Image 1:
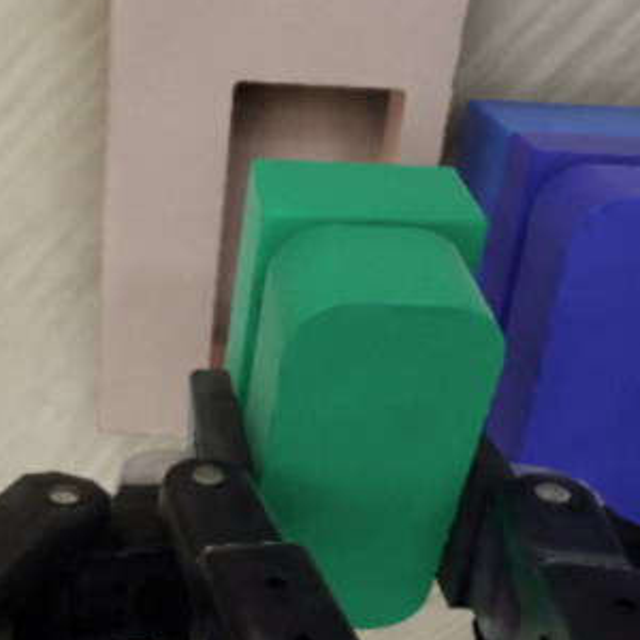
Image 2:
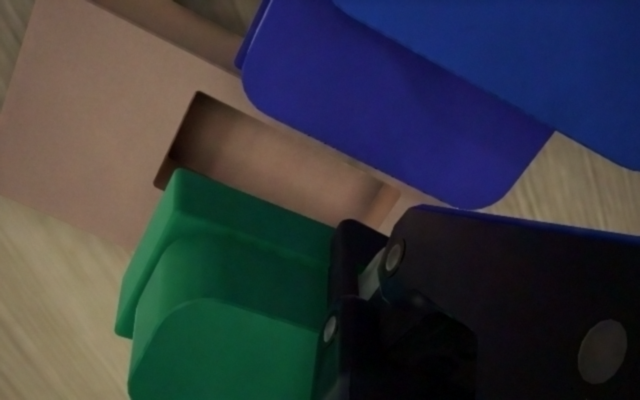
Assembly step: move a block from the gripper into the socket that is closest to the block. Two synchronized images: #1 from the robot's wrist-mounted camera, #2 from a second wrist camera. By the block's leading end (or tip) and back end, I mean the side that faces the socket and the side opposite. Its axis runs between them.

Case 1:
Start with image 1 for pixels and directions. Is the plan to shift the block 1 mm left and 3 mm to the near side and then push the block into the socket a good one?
No. Swing the block's back end 10.9° to the near side, pivoting on its leading end. Then make that move, and slide it straight in.
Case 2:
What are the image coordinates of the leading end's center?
(321, 333)
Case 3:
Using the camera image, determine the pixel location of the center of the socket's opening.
(300, 244)
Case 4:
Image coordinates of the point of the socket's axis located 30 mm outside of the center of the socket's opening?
(310, 296)
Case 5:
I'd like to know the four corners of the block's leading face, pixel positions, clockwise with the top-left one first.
(250, 157), (457, 166), (379, 476), (211, 468)
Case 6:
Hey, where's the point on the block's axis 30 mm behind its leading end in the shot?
(350, 445)
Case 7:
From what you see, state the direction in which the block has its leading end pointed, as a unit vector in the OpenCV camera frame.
[0.05, -0.57, 0.82]
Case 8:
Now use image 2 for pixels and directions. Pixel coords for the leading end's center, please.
(277, 271)
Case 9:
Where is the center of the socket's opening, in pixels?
(277, 188)
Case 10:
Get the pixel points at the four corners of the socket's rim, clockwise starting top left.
(196, 88), (403, 191), (347, 274), (151, 185)
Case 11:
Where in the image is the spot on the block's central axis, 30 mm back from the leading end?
(295, 362)
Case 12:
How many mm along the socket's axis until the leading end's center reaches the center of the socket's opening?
40 mm
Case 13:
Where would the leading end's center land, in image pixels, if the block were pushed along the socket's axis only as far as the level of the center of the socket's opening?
(288, 188)
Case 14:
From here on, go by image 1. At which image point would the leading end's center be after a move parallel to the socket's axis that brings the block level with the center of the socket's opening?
(306, 257)
